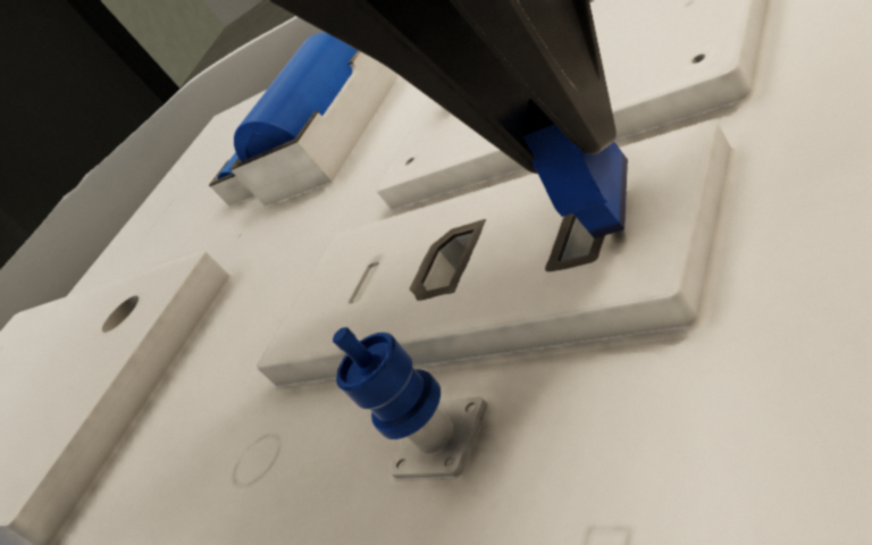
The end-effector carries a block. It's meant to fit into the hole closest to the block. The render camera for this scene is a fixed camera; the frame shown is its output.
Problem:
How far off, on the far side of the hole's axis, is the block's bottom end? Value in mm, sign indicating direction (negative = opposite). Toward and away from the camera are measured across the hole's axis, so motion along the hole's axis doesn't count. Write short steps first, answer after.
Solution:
Lower end at (611, 198), hole at (583, 225)
Gap along the axis ≈ 4.5 mm
Pushed straight in, it lands at (621, 214)
Its miss has a component of 11.6 px closer to the camera
Scale that way ≈ 2.67 px/mm
Offset = 11.6 / 2.67 = 4.3 mm
Answer: -4.3

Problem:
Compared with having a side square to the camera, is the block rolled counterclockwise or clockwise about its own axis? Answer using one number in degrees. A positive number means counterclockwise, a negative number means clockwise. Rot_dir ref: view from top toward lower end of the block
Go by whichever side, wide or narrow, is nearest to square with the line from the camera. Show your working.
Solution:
Across its lower end, its midline runs from (596, 203) to (626, 193)
Square to the camera, that would run from (597, 208) to (624, 187)
So it's rolled about 29° clockwise
Answer: -29

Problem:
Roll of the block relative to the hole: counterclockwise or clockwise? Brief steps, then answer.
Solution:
Across its lower end, its midline runs from (596, 203) to (626, 193)
Matched to the hole, that would run from (596, 201) to (626, 194)
So it's rolled about 6° counterclockwise
Answer: counterclockwise

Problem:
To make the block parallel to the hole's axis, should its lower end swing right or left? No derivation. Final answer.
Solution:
left

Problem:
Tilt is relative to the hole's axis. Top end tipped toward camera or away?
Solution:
toward

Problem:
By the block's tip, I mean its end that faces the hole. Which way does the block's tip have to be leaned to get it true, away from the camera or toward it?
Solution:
Toward

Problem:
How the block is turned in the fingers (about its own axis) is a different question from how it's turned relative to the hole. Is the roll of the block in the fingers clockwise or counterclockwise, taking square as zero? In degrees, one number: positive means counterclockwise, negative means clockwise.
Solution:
0
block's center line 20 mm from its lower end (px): (560, 132)
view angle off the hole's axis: 58°
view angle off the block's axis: 49°
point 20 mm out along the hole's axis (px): (534, 153)
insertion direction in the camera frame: [0.56, 0.67, 0.48]
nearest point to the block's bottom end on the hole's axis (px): (573, 209)
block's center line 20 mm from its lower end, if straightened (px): (561, 121)
